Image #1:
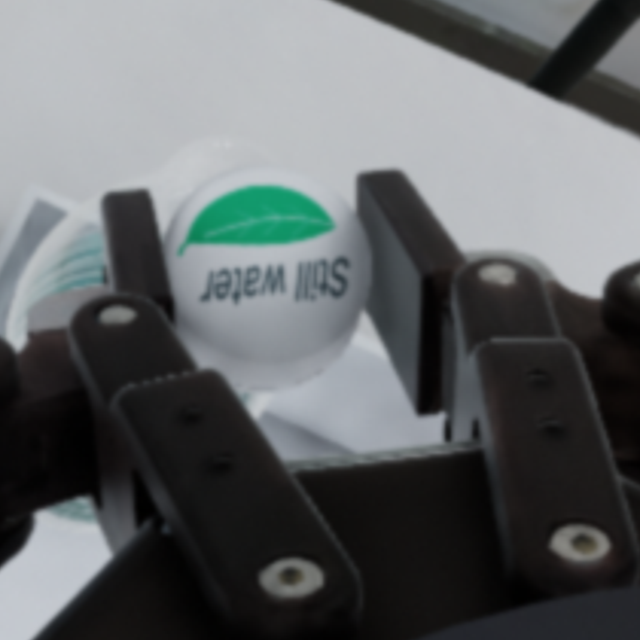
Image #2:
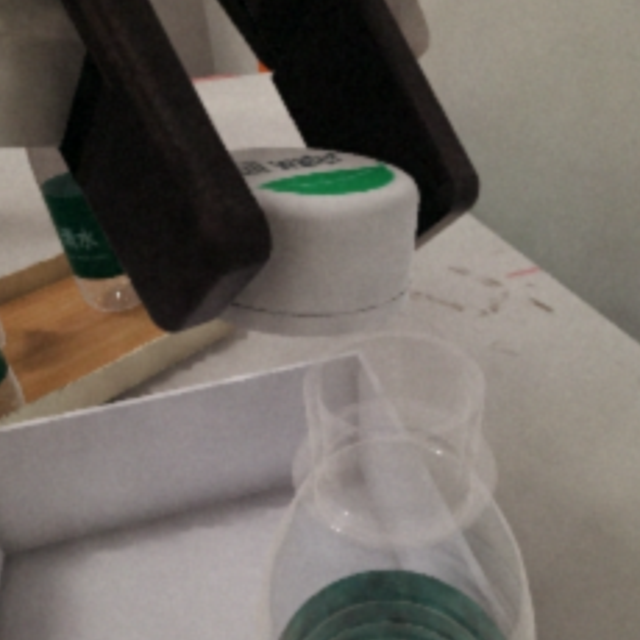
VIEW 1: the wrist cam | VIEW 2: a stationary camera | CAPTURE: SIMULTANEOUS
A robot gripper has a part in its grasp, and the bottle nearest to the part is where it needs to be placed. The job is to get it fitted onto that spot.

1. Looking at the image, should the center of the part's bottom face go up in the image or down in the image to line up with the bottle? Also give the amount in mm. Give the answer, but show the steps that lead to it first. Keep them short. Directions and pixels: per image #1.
Bottom at (258, 293), bottle at (230, 203)
Gap along the axis ≈ 8.2 mm
Pushed straight on, it lands at (245, 309)
Its miss has a component of 105.6 px down in the image
Scale that way ≈ 5.73 px/mm
Offset = 105.6 / 5.73 = 18.4 mm
Answer: up, 18.4 mm
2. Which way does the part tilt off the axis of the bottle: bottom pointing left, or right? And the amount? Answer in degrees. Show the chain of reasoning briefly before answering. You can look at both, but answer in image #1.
Bottom at (258, 293)
10 mm back along its center line: (264, 272)
If it were straight, that would be at (275, 272)
The difference has a component of 10.6 px left
At about 6.37 px/mm, that's 10.6 / 6.37 = 1.7 mm
Its rear end leans asin(1.7 / 10) = 10° that way, so its bottom points right
Answer: right, 10°
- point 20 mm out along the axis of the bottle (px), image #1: (260, 155)
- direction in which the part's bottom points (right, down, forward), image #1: [0.08, 0.37, 0.93]
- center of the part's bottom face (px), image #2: (299, 286)
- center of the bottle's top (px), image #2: (393, 379)
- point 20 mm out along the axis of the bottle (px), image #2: (393, 245)
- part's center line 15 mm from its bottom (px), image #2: (302, 180)
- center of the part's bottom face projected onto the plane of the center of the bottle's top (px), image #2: (304, 332)
